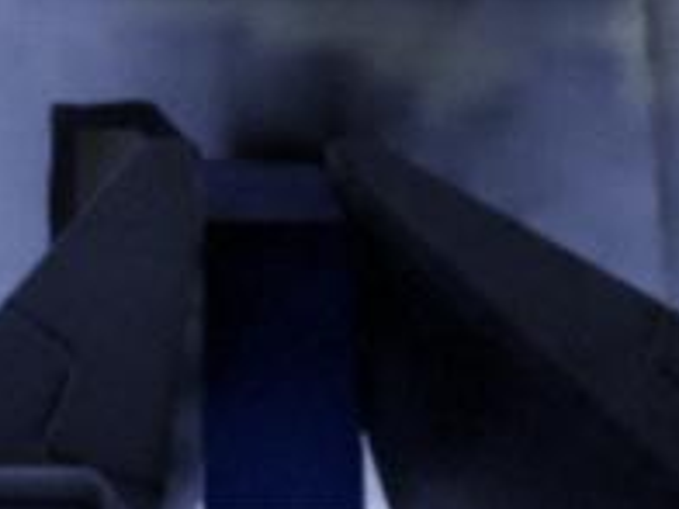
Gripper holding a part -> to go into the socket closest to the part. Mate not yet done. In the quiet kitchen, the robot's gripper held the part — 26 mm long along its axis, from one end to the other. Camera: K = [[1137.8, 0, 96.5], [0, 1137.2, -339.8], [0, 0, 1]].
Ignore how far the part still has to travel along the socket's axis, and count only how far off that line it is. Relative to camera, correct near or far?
Near

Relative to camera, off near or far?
Far

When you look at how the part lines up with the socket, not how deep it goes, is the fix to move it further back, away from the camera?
No

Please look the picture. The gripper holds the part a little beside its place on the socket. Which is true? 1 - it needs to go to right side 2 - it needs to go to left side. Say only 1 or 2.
2

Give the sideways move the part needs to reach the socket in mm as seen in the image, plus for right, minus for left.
-11 mm
